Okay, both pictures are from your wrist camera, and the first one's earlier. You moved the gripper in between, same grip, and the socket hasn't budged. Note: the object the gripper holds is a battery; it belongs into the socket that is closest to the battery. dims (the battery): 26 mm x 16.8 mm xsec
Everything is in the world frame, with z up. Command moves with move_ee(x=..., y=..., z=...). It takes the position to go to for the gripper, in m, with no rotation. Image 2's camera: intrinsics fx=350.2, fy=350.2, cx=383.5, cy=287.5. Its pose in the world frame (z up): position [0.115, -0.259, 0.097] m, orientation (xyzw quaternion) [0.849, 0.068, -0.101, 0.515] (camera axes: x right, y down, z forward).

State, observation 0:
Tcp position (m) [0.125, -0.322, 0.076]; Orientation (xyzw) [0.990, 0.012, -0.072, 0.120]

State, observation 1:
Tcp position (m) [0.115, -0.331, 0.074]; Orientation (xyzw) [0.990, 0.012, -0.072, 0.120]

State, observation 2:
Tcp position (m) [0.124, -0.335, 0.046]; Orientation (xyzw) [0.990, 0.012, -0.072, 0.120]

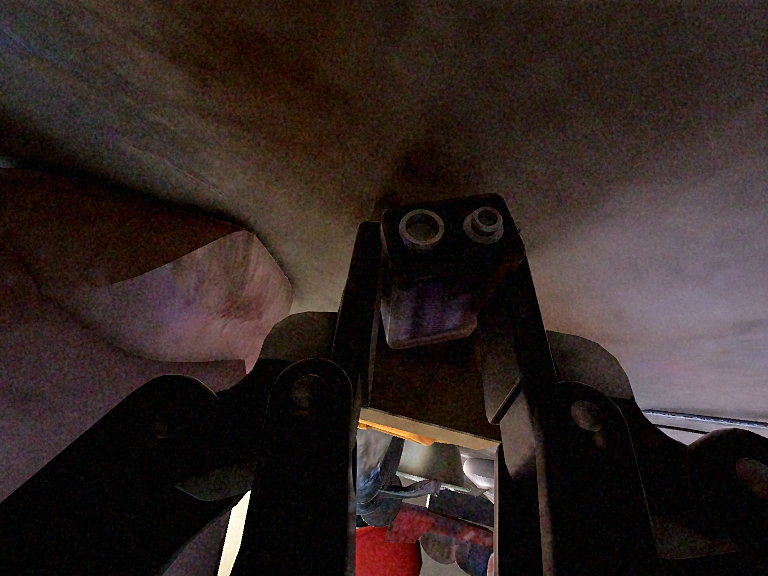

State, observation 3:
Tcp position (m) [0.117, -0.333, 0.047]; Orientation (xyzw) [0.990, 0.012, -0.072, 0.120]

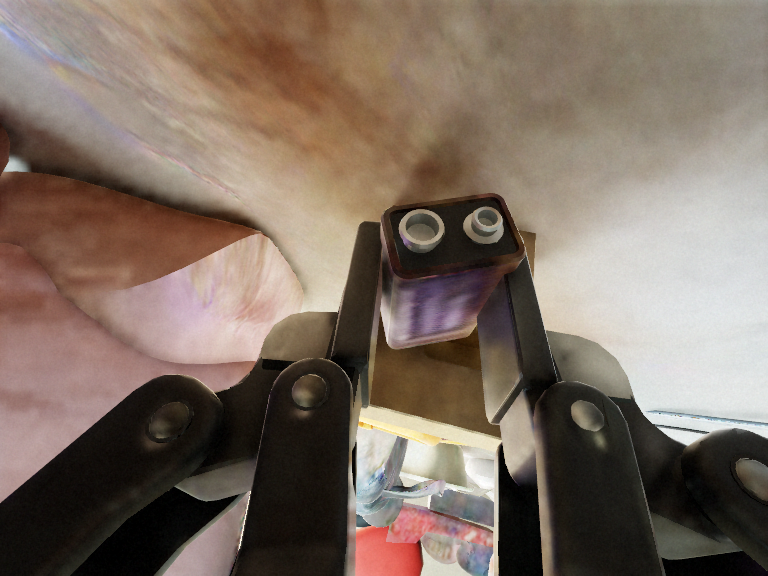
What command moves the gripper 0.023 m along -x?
move_ee(x=0.094, y=-0.333, z=0.047)
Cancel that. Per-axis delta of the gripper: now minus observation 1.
[0.002, -0.002, -0.027]
